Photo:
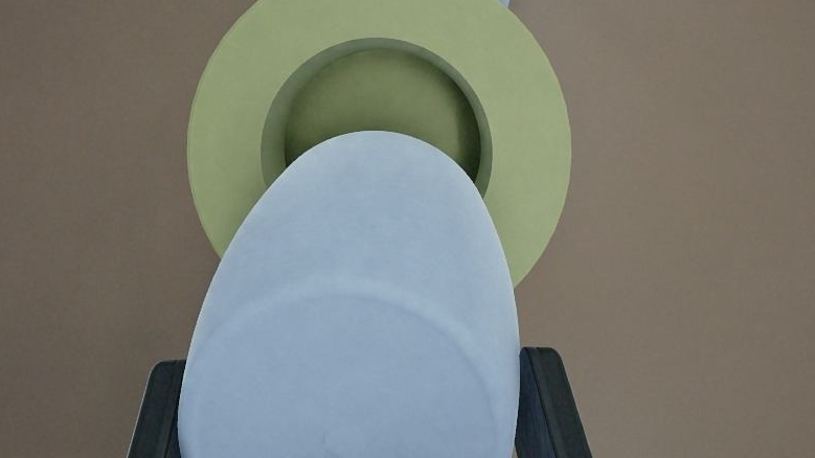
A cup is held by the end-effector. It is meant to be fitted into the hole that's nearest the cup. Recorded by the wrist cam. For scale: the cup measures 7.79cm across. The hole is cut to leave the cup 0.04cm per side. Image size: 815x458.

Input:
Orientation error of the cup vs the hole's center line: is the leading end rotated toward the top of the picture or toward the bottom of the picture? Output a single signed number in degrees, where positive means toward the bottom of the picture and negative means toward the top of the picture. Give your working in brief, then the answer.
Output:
Leading end at (374, 247)
50 mm back along its center line: (364, 305)
If it were straight, that would be at (360, 291)
The difference has a component of 13.7 px toward the bottom of the picture
At about 3.96 px/mm, that's 13.7 / 3.96 = 3.5 mm
Its tail end leans asin(3.5 / 50) = 4° that way, so its leading end points toward the top of the picture
Answer: -4
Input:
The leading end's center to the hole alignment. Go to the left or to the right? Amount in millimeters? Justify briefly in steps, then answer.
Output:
Leading end at (374, 247), hole at (375, 154)
Gap along the axis ≈ 5.6 mm
Pushed straight in, it lands at (375, 243)
Its miss has a component of 0.5 px to the right
Scale that way ≈ 2.93 px/mm
Offset = 0.5 / 2.93 = 0.2 mm
Answer: Left, 0.2 mm
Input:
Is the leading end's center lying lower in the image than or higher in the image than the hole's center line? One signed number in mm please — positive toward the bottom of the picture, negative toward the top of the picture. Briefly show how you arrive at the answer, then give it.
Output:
Leading end at (374, 247), hole at (375, 154)
Gap along the axis ≈ 5.6 mm
Pushed straight in, it lands at (375, 243)
Its miss has a component of 88.5 px toward the bottom of the picture
Scale that way ≈ 2.91 px/mm
Offset = 88.5 / 2.91 = 30.4 mm
Answer: 30.4
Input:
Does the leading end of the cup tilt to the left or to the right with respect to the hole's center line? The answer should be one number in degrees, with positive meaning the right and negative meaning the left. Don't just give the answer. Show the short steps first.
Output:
Leading end at (374, 247)
50 mm back along its center line: (364, 305)
If it were straight, that would be at (360, 291)
The difference has a component of 4.9 px to the right
At about 4.02 px/mm, that's 4.9 / 4.02 = 1.2 mm
Its tail end leans asin(1.2 / 50) = 1° that way, so its leading end points to the left
Answer: -1
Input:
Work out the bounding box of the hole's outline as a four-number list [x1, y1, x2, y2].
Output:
[260, 37, 491, 268]
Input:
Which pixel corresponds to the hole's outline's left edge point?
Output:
(260, 154)
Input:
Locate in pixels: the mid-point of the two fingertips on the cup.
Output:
(358, 354)
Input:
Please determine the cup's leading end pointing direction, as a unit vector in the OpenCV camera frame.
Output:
[0.04, -0.14, 0.99]
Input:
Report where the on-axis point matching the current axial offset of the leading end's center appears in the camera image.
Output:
(374, 156)
